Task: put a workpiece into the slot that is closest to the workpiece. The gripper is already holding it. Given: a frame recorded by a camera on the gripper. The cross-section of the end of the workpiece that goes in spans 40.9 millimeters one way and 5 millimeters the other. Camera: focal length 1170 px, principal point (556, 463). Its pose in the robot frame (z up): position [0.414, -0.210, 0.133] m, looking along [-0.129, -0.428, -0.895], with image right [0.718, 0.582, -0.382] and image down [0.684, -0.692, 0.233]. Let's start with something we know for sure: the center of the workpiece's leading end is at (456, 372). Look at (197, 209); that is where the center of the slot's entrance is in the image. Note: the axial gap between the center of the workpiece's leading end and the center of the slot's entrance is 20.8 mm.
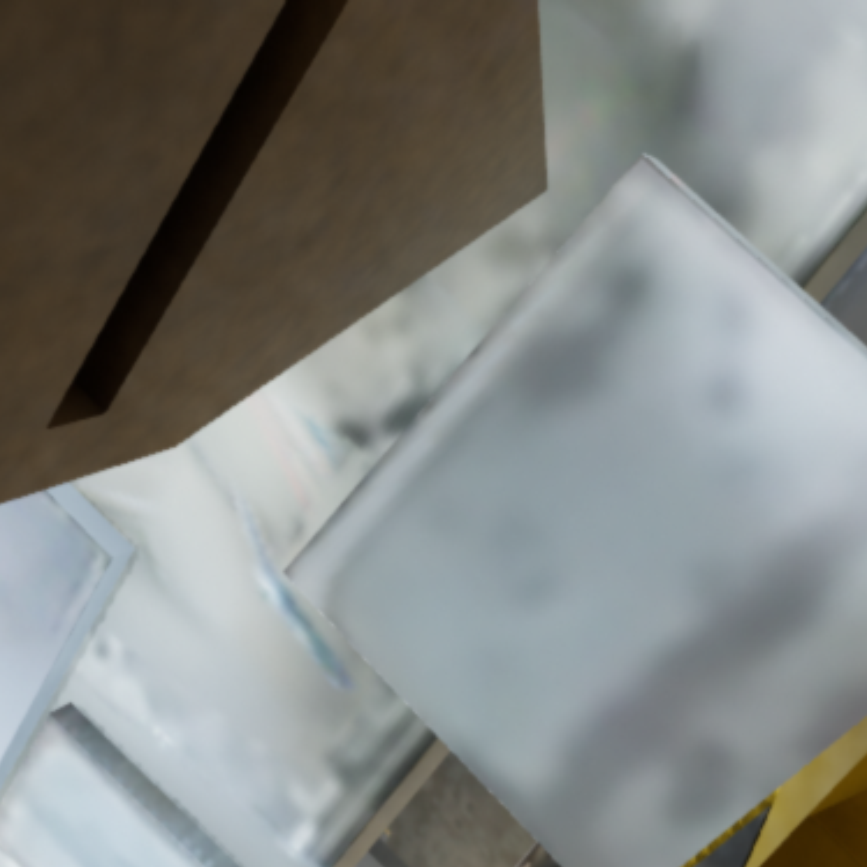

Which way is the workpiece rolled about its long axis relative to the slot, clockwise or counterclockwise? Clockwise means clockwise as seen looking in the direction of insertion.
Clockwise
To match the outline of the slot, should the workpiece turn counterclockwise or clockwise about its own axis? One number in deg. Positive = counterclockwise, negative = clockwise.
7
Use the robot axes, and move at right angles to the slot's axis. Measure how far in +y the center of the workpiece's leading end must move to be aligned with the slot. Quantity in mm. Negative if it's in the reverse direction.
-2
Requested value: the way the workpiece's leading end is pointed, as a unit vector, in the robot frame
[-1.00, 0.01, -0.02]
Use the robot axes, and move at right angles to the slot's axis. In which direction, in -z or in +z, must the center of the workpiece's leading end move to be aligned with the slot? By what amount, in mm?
+z, 5 mm
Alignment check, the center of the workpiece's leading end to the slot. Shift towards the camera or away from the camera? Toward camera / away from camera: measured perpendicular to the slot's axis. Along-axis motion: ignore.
Towards
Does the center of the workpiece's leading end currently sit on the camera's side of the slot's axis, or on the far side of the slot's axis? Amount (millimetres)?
Far side, 3 mm
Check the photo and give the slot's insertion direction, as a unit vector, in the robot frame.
[-1.00, 0.00, 0.00]
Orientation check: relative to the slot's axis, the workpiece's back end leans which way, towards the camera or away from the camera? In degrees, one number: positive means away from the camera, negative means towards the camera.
-1
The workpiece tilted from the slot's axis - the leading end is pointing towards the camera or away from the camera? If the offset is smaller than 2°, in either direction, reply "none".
none
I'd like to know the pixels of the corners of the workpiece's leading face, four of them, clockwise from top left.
(631, 143), (650, 152), (313, 559), (280, 572)
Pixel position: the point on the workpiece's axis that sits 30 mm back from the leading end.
(764, 673)
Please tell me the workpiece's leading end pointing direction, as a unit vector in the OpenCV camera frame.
[-0.71, -0.69, 0.14]
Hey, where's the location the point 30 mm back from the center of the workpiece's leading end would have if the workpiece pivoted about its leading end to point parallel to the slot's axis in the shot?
(767, 669)
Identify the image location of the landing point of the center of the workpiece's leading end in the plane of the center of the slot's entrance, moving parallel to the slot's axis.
(257, 182)
